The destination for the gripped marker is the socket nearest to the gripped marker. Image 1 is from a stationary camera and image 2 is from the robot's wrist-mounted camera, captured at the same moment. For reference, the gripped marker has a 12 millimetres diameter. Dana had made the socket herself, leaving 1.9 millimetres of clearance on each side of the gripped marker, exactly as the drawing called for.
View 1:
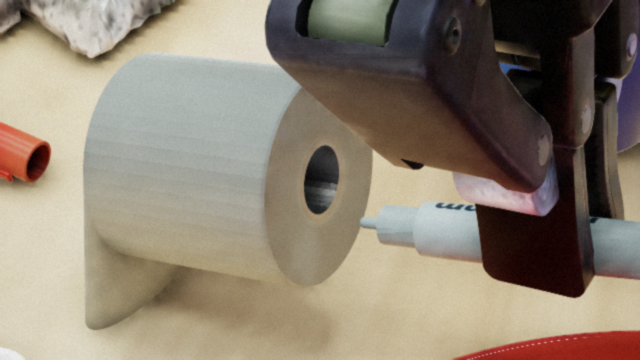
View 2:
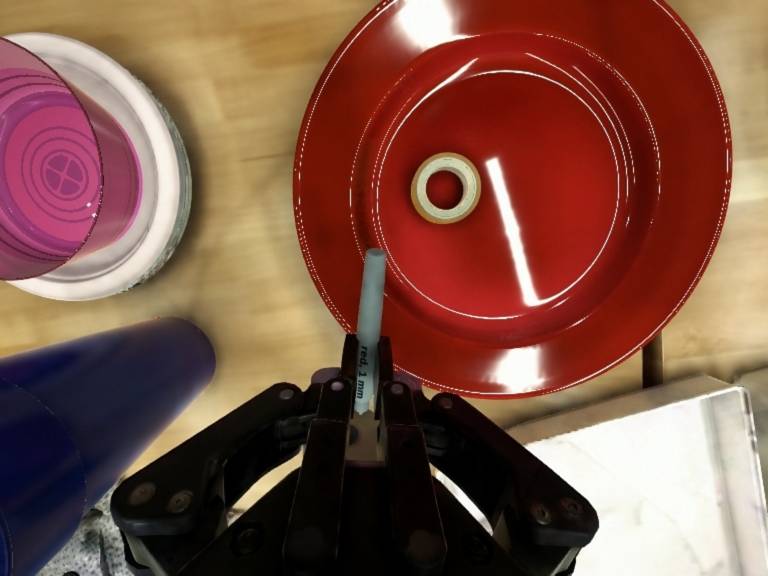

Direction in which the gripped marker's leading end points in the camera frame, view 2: [-0.10, 0.85, 0.51]
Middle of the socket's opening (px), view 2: (345, 434)
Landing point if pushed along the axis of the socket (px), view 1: (308, 213)
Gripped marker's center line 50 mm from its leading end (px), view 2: (366, 348)
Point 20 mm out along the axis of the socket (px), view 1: (400, 191)
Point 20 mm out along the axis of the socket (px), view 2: (346, 409)
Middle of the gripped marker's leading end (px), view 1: (360, 222)
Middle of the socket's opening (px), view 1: (321, 179)
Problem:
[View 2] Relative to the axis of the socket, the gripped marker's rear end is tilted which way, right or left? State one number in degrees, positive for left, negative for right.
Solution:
-1
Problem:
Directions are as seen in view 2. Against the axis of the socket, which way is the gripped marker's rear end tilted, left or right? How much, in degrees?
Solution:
Right, 1 degree
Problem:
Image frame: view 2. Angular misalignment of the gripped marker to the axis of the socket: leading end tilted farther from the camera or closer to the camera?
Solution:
Farther
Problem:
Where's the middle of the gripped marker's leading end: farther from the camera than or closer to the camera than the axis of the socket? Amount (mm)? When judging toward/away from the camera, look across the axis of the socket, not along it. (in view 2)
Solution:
Farther, 3.5 mm
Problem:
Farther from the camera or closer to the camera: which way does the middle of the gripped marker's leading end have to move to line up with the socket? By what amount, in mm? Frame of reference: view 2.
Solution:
Closer, 3.5 mm
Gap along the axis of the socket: 13.2 mm
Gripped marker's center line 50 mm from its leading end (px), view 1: (572, 244)
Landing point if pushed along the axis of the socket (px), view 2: (359, 430)
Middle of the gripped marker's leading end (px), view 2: (360, 414)
